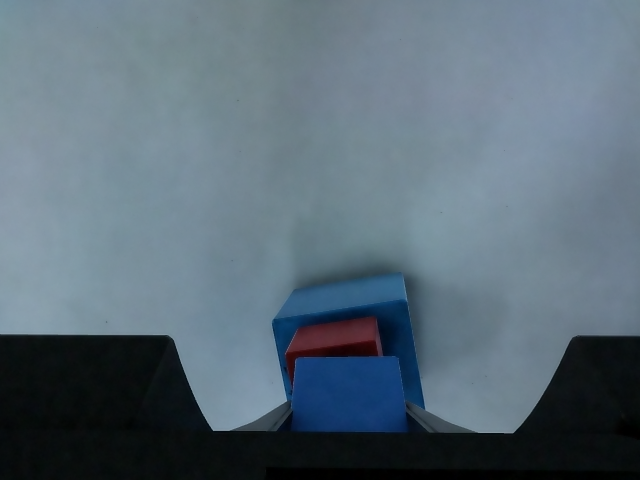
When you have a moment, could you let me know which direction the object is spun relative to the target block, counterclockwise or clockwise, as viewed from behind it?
Clockwise
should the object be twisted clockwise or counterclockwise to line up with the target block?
counterclockwise
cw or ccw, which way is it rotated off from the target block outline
cw
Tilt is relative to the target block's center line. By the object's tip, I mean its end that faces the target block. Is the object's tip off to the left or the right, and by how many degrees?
The left, 7°
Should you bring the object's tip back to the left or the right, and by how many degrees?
The right, 7°
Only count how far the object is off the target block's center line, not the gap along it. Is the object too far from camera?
No
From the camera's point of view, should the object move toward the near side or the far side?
Toward the far side.
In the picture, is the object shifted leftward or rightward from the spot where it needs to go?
It's shifted rightward.
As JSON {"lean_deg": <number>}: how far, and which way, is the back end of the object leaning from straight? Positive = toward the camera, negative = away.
{"lean_deg": -19}
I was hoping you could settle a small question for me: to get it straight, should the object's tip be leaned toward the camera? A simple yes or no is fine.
No
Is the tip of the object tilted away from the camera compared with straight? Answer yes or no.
no
